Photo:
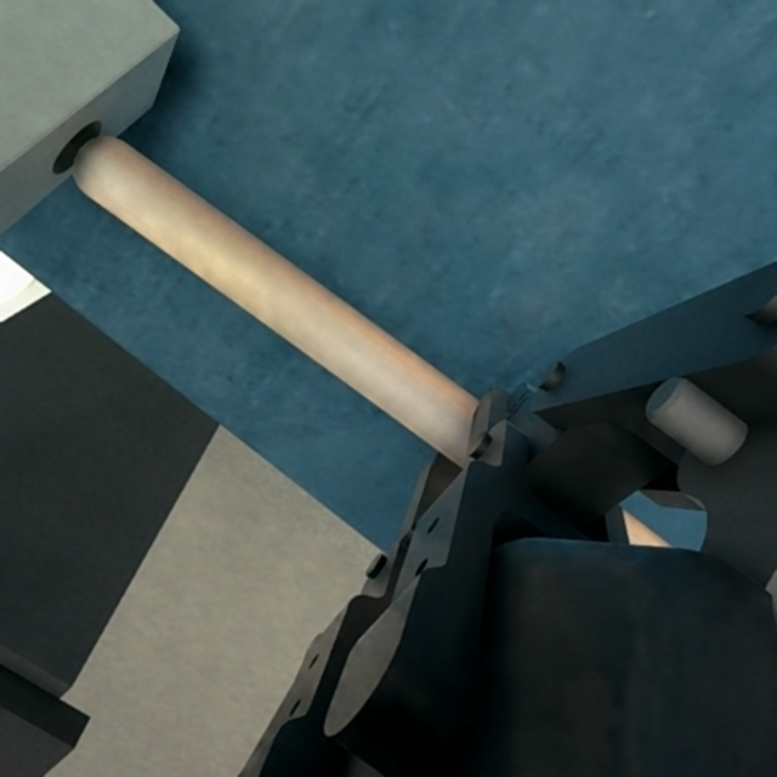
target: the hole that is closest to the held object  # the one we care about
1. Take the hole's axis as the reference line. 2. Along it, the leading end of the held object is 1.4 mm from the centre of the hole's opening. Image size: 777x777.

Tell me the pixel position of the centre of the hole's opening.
(77, 147)

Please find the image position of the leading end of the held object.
(87, 155)

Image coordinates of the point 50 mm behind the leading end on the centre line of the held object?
(264, 286)

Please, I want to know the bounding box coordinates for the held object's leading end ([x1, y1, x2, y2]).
[67, 131, 106, 178]

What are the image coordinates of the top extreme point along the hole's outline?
(101, 121)

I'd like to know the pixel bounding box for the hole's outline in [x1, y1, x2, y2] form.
[52, 120, 101, 174]

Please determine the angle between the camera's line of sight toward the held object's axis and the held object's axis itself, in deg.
62°

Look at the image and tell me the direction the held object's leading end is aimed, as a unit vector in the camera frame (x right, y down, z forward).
[-0.80, -0.60, -0.03]

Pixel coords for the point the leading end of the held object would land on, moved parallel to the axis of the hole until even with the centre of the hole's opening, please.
(82, 151)

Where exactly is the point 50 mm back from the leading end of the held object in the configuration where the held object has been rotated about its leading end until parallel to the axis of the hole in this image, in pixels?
(256, 303)

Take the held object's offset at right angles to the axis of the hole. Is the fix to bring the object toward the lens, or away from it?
Toward the lens, 5 mm.

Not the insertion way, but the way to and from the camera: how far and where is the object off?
5 mm too far from the camera

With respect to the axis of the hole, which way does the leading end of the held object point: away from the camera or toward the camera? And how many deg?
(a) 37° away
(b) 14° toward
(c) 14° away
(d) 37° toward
c

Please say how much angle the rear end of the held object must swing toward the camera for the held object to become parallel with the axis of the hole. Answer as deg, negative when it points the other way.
-14

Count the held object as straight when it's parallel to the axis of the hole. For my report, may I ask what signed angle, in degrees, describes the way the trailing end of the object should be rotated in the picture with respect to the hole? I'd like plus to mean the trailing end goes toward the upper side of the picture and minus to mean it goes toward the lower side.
-5°

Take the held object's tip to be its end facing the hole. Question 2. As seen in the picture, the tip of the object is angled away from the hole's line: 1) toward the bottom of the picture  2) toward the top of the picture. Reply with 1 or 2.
1
